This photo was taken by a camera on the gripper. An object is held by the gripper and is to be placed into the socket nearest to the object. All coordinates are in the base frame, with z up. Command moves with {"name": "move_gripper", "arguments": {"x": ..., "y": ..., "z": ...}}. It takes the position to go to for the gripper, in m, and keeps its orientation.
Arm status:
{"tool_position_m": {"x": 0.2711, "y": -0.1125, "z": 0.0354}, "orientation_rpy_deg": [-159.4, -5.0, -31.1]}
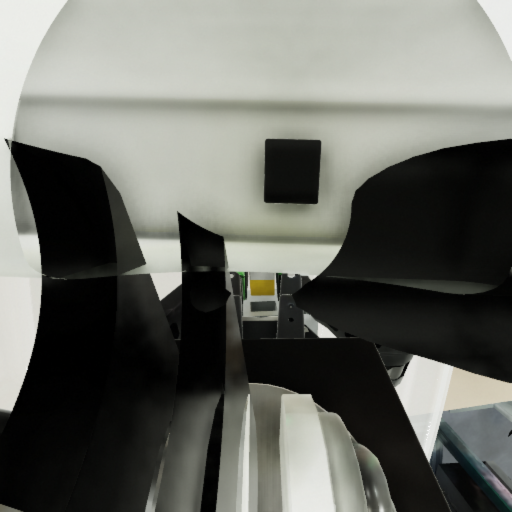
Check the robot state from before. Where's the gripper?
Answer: {"x": 0.2711, "y": -0.1125, "z": 0.0354}
